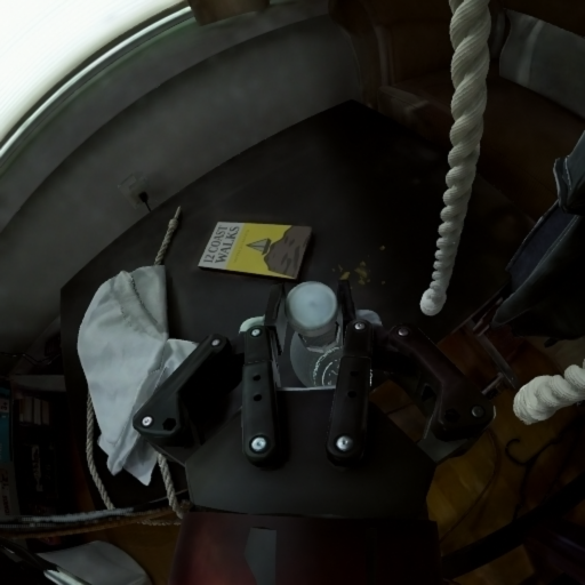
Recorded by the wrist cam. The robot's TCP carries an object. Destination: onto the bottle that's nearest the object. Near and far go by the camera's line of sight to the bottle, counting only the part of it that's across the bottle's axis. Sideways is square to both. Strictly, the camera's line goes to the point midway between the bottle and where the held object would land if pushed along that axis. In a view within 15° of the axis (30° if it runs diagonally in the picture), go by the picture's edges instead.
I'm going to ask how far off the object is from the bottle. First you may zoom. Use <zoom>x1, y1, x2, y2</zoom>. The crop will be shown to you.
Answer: <zoom>250, 260, 370, 380</zoom>
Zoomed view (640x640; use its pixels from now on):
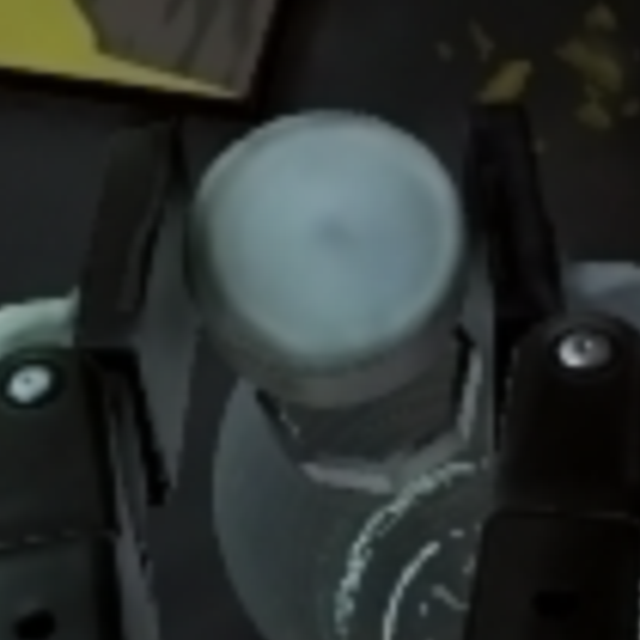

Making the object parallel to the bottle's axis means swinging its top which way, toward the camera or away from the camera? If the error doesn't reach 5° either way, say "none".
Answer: none

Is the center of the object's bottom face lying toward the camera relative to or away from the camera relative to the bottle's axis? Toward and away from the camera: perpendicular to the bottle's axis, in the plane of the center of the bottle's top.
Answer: Away

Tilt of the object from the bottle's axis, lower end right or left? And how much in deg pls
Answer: Left, 4.8°

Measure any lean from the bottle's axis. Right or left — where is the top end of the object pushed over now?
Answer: It is pushed over to the right.

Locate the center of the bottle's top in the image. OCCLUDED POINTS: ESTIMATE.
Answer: (363, 368)

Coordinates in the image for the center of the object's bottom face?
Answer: (331, 277)

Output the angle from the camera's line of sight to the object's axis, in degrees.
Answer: 22.7°

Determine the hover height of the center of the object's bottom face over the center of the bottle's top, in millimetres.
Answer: 3.1 mm

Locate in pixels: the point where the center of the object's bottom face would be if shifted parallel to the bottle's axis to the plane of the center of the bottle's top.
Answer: (337, 288)
